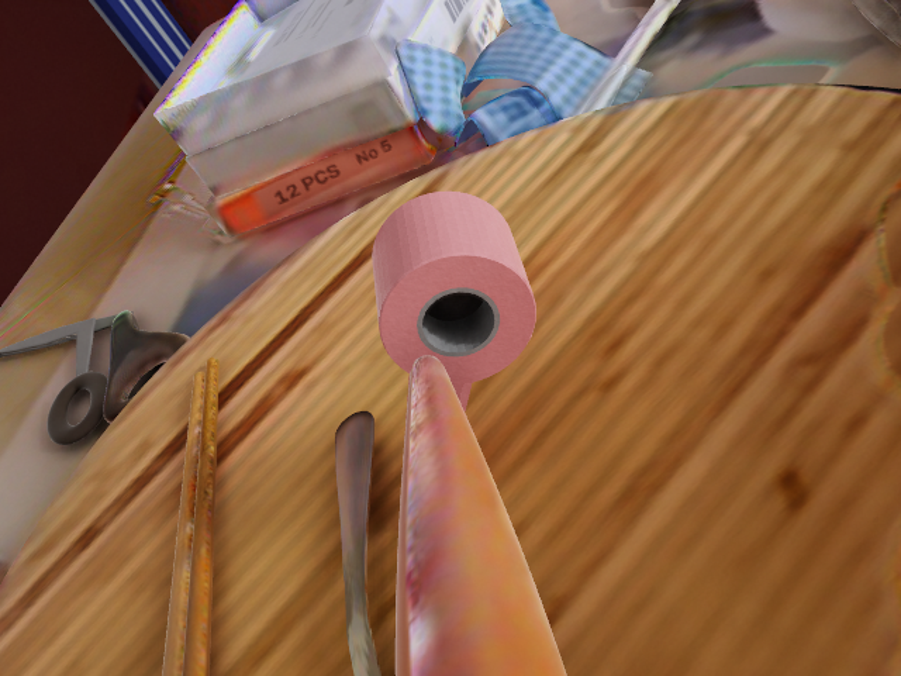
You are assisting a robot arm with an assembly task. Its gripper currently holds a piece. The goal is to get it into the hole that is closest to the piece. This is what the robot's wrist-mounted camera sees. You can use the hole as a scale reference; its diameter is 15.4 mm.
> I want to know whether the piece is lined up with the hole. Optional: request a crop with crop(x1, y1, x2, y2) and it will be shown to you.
crop(280, 240, 530, 490)
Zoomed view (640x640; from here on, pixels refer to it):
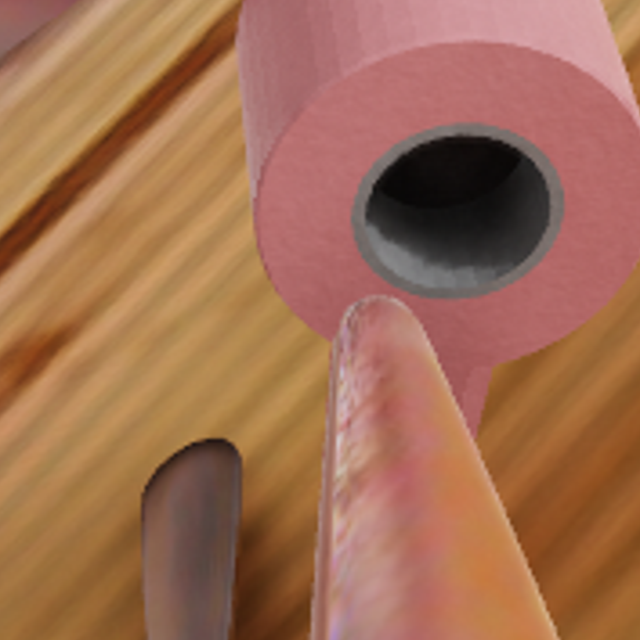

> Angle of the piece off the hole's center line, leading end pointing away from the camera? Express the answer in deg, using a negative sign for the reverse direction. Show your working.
Leading end at (374, 314)
20 mm back along its center line: (401, 475)
If it were straight, that would be at (401, 477)
The difference has a component of 1.7 px toward the camera
At about 10.42 px/mm, that's 1.7 / 10.42 = 0.2 mm
Its tail end leans asin(0.2 / 20) = 1° that way, so its leading end points away from the camera
So: 1

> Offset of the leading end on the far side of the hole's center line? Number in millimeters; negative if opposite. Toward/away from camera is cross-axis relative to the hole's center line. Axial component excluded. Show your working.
Leading end at (374, 314), hole at (458, 213)
Gap along the axis ≈ 10.2 mm
Pushed straight in, it lands at (362, 241)
Its miss has a component of 9.2 px away from the camera
Scale that way ≈ 9.86 px/mm
Offset = 9.2 / 9.86 = 0.9 mm
So: 0.9
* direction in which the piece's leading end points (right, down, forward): [-0.12, -0.57, 0.82]
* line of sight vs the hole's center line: 35°
